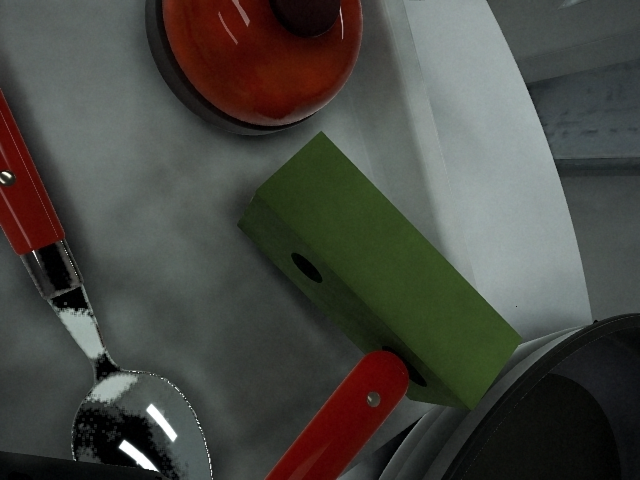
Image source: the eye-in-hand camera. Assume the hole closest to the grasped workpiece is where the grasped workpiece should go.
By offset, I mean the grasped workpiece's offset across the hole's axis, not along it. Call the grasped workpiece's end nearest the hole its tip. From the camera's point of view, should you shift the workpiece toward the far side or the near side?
The far side
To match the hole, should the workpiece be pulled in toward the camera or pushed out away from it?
Pushed out
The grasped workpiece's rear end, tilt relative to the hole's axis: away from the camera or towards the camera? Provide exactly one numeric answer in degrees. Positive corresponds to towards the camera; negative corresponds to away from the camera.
1
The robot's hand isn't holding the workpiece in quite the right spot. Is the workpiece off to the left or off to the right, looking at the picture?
It's off to the left.
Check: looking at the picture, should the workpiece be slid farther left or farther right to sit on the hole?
Farther right
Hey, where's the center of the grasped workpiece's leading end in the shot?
(398, 358)
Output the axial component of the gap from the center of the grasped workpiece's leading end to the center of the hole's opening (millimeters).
0 mm
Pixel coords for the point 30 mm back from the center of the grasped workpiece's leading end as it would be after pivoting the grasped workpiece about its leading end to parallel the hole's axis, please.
(338, 432)
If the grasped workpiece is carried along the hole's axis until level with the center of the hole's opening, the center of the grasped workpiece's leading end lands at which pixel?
(398, 357)
